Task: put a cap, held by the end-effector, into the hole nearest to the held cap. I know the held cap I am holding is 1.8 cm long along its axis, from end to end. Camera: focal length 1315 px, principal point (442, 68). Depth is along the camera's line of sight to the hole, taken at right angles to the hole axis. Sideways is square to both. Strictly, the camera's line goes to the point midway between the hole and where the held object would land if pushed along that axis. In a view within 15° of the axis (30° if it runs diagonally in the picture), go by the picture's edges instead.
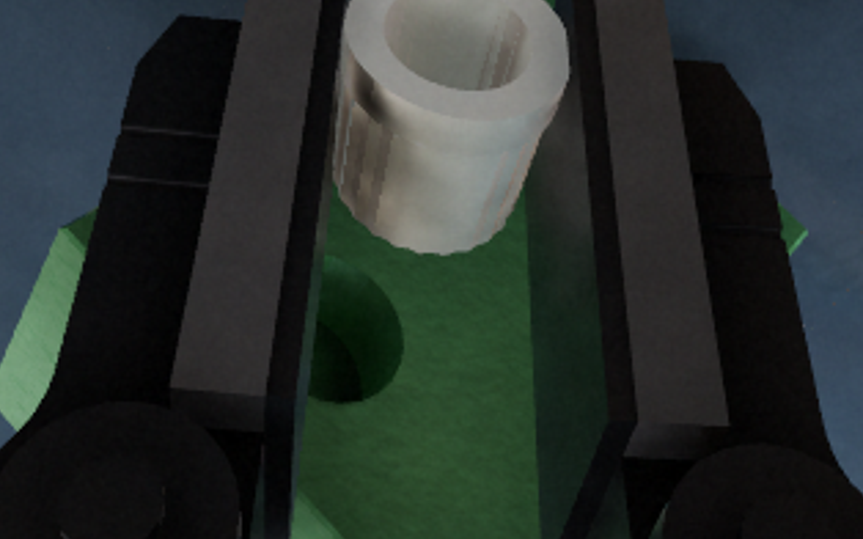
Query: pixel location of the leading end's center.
(422, 193)
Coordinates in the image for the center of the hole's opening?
(326, 325)
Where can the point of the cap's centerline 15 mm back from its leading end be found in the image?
(455, 62)
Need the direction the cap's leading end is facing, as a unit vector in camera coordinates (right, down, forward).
[-0.17, 0.68, 0.71]
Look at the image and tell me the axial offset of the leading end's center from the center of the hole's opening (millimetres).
28.1 mm
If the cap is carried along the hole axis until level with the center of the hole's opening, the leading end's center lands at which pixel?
(296, 362)
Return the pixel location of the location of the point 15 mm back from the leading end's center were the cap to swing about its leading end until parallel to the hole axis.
(509, 75)
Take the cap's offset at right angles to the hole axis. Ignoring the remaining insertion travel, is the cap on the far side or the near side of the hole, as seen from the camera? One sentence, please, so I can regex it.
It is on the near side.
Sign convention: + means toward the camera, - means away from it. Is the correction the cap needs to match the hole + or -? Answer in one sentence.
The correction is -.
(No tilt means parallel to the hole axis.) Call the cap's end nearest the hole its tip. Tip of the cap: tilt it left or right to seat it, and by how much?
Left by 14°
